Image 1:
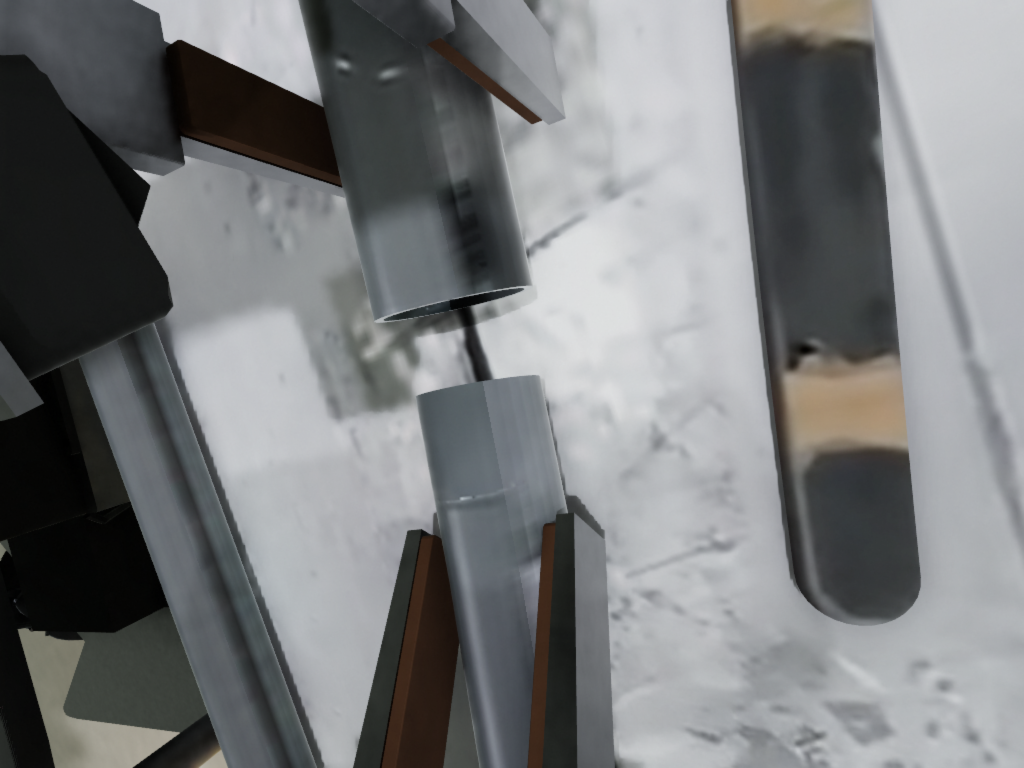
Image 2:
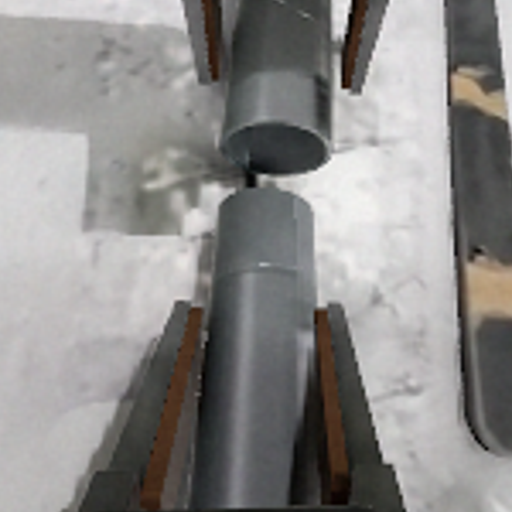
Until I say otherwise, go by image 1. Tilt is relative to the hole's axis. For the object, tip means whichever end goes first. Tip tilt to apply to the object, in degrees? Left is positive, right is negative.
+3.7°
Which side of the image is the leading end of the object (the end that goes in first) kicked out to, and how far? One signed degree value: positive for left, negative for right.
-3.7°
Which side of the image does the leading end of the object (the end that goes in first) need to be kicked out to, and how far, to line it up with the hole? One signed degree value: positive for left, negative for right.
3.7°
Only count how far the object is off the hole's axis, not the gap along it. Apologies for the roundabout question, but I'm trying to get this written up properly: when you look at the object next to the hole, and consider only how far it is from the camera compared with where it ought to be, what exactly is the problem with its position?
It's too far from the camera
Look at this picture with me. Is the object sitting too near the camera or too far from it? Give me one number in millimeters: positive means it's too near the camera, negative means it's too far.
-5.3 mm
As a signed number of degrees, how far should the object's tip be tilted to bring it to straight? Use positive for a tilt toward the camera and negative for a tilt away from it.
+8.3°
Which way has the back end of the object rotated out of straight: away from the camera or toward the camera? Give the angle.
Toward the camera, 8.3°
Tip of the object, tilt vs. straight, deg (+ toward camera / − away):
-8.3°
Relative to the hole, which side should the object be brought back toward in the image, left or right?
Left
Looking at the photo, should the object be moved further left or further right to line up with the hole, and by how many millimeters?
Further left, 0.9 mm
